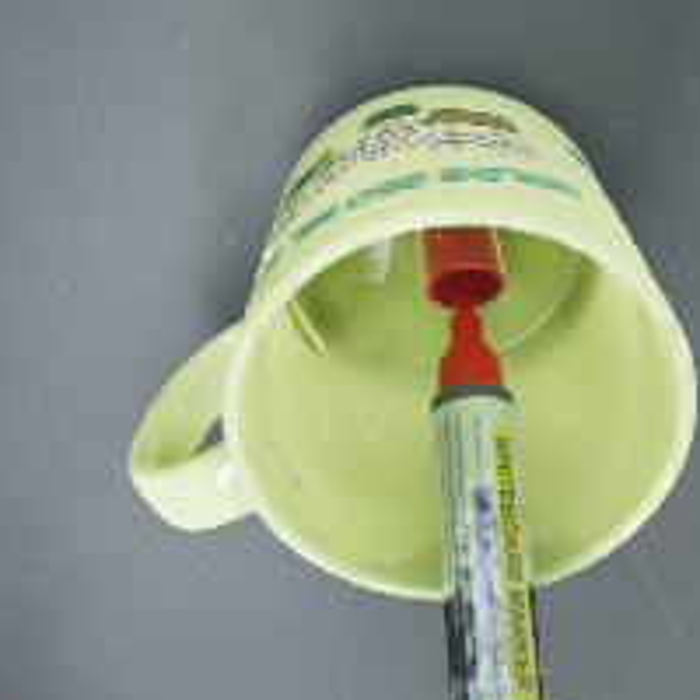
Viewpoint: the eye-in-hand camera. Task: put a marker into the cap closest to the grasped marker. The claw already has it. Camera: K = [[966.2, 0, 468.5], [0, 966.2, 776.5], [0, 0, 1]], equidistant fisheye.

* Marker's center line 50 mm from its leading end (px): (481,501)
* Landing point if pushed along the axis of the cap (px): (462,292)
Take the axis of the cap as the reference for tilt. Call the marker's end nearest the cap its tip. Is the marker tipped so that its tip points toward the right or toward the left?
Its tip points toward the right.
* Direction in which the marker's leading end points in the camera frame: [-0.07, -0.99, 0.10]
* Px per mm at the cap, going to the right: 4.6
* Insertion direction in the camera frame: [-0.13, -0.99, 0.09]
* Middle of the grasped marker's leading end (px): (463,297)
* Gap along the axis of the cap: 1.6 mm
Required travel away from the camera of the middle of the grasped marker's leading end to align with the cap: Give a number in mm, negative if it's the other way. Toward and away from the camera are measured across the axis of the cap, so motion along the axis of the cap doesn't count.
-1.5
